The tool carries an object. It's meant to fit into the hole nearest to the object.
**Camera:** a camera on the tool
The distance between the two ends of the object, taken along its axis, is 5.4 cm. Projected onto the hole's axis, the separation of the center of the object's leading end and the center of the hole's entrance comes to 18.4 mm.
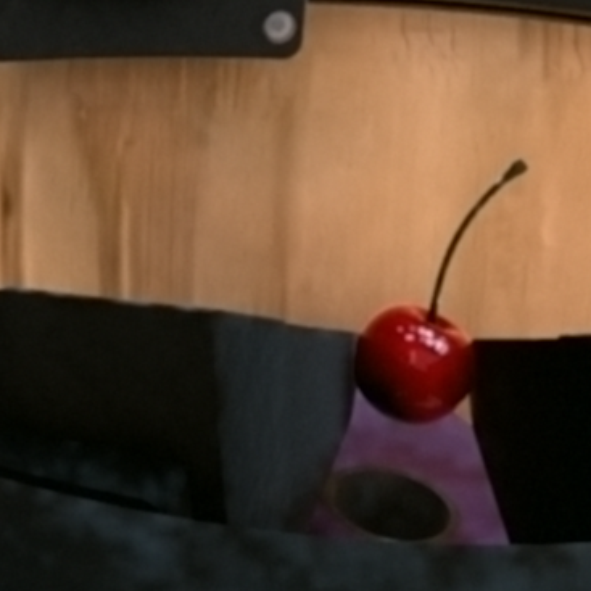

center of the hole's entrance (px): [391, 503]
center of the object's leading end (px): [392, 410]
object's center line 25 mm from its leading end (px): [445, 296]
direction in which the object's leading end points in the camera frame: [-0.41, 0.91, 0.09]
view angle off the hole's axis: 60°
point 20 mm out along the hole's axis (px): [412, 414]
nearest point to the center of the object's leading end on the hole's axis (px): [411, 421]
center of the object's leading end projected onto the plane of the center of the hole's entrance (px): [373, 490]
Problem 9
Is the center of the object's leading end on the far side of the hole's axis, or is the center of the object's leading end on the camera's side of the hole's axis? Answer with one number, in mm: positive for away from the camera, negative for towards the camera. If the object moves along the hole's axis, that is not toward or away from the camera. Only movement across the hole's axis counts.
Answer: 4
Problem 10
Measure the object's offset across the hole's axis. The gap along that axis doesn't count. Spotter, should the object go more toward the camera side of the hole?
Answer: Yes
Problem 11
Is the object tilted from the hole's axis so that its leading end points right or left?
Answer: left
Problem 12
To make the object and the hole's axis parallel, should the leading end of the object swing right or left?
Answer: right
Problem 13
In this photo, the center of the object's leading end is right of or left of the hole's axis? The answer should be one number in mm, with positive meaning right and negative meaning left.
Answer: -4
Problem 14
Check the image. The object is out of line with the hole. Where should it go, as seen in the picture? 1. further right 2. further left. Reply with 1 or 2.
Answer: 1
